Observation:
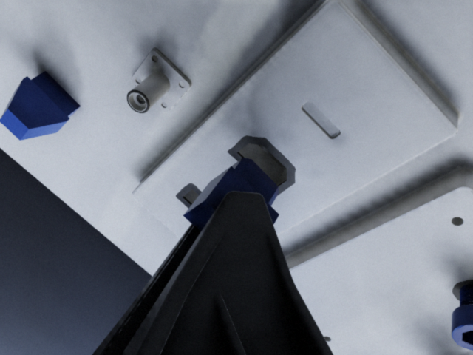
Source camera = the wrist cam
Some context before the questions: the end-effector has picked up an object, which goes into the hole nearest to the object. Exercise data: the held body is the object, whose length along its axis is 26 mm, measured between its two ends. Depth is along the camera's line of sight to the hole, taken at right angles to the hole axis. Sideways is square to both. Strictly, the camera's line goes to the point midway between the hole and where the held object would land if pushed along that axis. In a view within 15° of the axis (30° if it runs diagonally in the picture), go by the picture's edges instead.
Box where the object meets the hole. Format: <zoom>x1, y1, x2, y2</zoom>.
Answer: <zoom>230, 130, 350, 250</zoom>
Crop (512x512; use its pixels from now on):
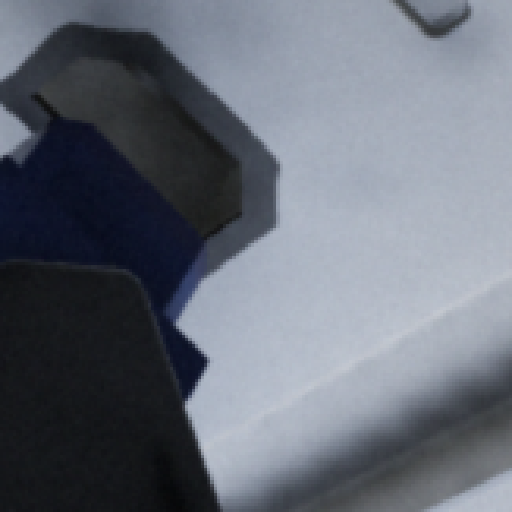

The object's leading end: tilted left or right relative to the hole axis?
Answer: Right

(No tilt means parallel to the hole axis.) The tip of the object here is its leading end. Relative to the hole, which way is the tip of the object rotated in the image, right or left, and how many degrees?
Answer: Right, 4 degrees

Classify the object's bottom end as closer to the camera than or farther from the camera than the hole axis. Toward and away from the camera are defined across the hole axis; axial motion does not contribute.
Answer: Closer

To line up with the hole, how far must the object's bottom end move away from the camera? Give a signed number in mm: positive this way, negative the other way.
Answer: +1.5

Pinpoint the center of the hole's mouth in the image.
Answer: [147, 145]

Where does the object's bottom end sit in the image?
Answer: [117, 204]

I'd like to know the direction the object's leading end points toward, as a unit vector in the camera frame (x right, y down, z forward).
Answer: [0.43, -0.59, 0.68]

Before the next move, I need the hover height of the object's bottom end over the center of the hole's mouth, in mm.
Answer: 9.6 mm

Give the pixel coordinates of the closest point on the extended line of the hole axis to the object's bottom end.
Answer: [108, 216]

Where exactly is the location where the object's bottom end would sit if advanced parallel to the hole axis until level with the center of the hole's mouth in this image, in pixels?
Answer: [156, 133]
